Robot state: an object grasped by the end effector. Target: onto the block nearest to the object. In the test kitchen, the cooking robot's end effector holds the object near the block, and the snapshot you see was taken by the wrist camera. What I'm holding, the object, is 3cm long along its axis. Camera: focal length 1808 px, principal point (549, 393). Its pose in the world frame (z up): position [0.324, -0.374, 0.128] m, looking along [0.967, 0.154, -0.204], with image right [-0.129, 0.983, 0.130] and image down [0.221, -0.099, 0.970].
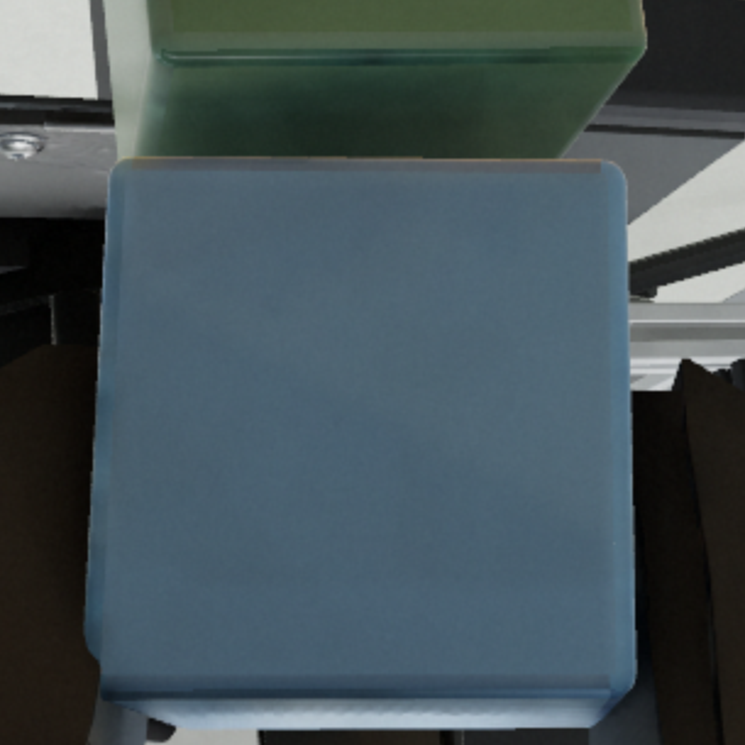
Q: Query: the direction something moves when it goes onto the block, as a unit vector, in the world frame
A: [0.00, 0.00, -1.00]
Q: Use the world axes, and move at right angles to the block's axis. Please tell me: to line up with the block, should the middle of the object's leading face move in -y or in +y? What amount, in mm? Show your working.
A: Move right ≈ -0.2 mm, along [-0.07, 1.00, 0.00]
Move away from the camera ≈ 0.1 mm, along [1.00, 0.07, 0.00]
y: -0.2 × 1.0 + 0.1 × 0.07 = -0.2 mm
Answer: -y, 0.2 mm
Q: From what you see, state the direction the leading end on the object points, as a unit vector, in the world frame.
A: [0.02, 0.13, -0.99]
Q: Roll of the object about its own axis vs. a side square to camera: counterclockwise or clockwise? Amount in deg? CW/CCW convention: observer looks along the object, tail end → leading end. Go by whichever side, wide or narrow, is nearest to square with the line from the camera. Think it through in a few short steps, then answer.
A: Across its leading end, its midline runs from (150, 233) to (611, 236)
Square to the camera, that would run from (148, 228) to (609, 240)
So it's rolled about 4° counterclockwise
Answer: Counterclockwise, 4°
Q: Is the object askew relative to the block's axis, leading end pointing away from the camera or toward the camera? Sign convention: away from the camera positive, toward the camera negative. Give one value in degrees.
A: 1
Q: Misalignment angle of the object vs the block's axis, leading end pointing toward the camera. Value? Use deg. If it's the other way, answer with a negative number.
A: -1
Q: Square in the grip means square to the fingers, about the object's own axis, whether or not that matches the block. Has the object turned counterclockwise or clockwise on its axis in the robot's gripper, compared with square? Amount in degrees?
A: Counterclockwise, 6°
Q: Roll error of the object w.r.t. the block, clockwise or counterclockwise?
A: Counterclockwise
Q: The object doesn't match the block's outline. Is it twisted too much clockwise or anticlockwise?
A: anticlockwise
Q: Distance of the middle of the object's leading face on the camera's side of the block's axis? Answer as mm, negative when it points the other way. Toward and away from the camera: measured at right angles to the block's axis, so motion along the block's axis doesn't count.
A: 0.1
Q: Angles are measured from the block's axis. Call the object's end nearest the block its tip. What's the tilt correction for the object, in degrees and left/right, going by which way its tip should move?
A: 7° left
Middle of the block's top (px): (368, 148)
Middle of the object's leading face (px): (381, 234)
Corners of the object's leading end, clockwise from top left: (103, 149), (628, 153), (597, 301), (187, 299)
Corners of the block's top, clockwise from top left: (150, 57), (659, 52), (526, 215), (120, 230)
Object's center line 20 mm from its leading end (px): (376, 548)
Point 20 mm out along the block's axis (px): (403, 454)
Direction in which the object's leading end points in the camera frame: [0.00, -0.97, 0.24]
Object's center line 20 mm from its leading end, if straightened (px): (418, 547)
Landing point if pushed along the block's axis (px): (371, 148)
